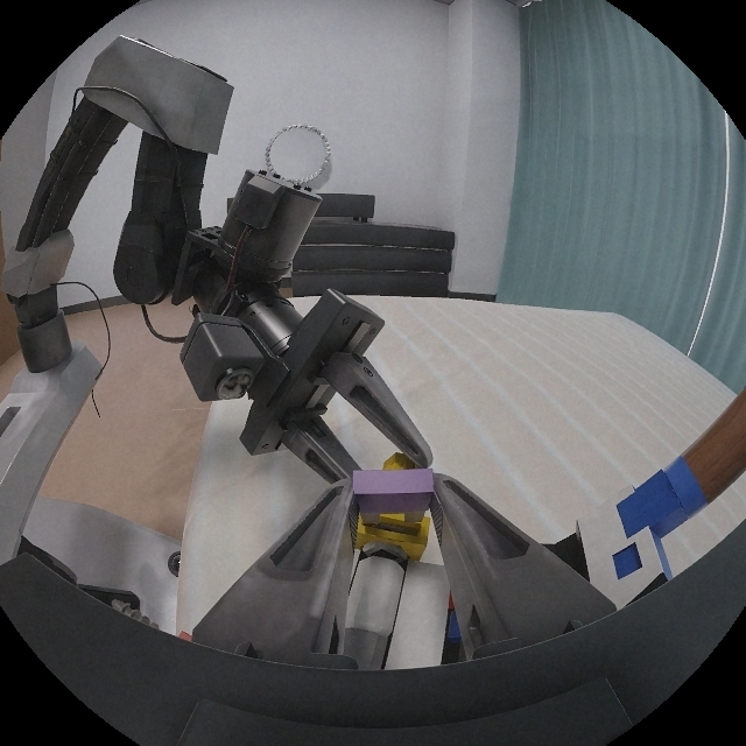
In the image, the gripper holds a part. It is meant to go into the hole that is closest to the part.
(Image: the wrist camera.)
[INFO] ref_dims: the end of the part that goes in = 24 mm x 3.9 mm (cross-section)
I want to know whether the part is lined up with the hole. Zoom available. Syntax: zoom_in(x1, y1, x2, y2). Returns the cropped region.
zoom_in(320, 400, 470, 550)
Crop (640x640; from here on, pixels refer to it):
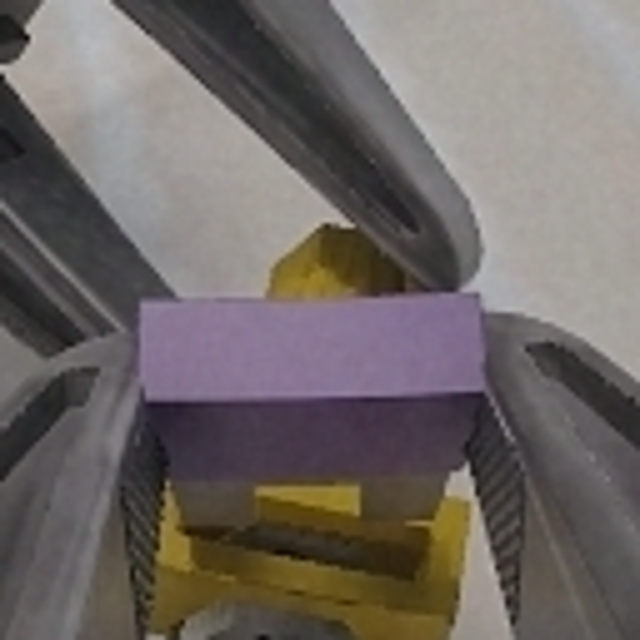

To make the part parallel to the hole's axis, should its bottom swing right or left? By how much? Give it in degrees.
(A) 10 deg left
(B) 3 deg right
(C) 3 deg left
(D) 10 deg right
C

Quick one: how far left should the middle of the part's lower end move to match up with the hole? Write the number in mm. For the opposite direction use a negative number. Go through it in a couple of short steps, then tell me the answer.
Bottom at [308, 515], hole at [305, 532]
Gap along the axis ≈ 3.1 mm
Pushed straight in, it lands at [304, 531]
Its miss has a component of 1.6 px left
Scale that way ≈ 10.15 px/mm
Offset = 1.6 / 10.15 = 0.2 mm
Answer: -0.2

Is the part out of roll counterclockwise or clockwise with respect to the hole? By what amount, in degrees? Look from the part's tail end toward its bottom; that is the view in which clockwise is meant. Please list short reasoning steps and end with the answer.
Across its bottom, its midline runs from [191, 516] to [424, 511]
Matched to the hole, that would run from [194, 494] to [423, 534]
So it's rolled about 12° counterclockwise
Answer: Counterclockwise, 12 deg

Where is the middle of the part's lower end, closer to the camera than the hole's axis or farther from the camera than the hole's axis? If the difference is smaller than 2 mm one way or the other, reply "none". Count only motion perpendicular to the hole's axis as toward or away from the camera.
none

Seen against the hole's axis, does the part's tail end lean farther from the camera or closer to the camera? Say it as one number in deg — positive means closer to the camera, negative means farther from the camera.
16

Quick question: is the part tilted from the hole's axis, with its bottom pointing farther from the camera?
Yes
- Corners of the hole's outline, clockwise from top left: [191, 481], [433, 529], [425, 582], [175, 531]
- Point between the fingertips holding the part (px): [309, 388]
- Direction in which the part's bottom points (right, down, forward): [0.05, 0.69, 0.72]
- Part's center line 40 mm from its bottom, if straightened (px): [370, 241]
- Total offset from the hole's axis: 0.2 mm
